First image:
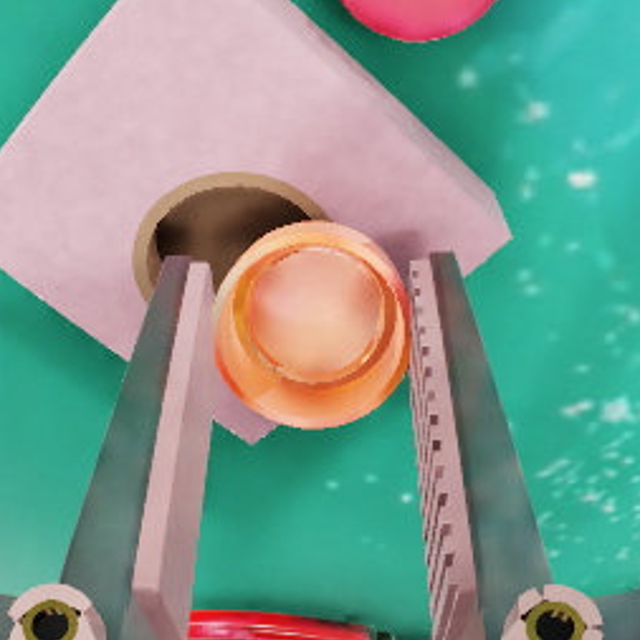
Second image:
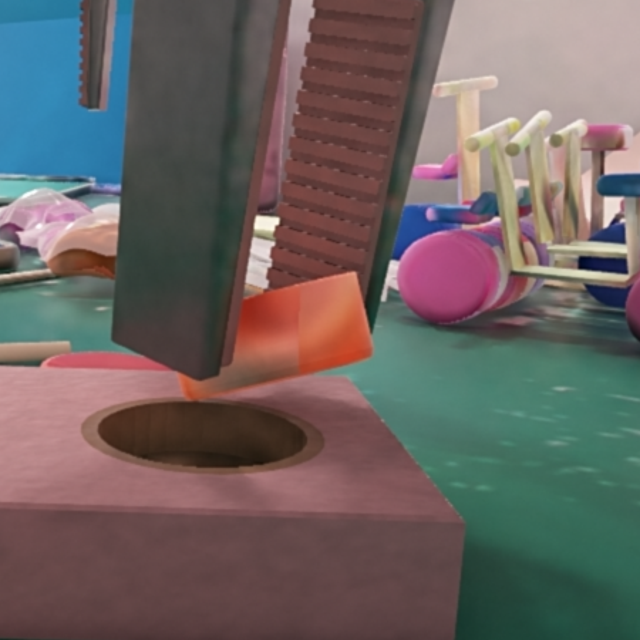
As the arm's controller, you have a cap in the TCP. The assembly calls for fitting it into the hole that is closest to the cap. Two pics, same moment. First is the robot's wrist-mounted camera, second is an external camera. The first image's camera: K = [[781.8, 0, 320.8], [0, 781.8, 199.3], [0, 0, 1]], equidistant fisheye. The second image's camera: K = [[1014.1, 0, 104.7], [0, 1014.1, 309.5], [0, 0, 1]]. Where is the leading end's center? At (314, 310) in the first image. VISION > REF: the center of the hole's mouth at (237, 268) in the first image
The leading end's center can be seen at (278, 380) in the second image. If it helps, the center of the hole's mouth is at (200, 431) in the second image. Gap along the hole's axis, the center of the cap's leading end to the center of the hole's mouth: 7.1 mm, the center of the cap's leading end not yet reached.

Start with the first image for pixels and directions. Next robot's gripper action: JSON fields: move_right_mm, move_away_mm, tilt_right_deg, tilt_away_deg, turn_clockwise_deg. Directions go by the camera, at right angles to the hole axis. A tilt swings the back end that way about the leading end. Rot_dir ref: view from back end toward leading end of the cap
{"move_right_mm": -14.4, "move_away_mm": -2.9, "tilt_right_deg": 2, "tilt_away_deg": 22, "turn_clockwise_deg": 0}
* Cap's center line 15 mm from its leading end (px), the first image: (314, 333)
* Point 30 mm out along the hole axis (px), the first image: (220, 375)
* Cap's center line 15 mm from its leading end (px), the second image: (256, 293)
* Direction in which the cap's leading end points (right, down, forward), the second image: [0.23, 0.97, -0.09]
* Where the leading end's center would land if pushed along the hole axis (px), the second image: (276, 421)
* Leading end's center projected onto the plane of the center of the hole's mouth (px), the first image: (315, 288)
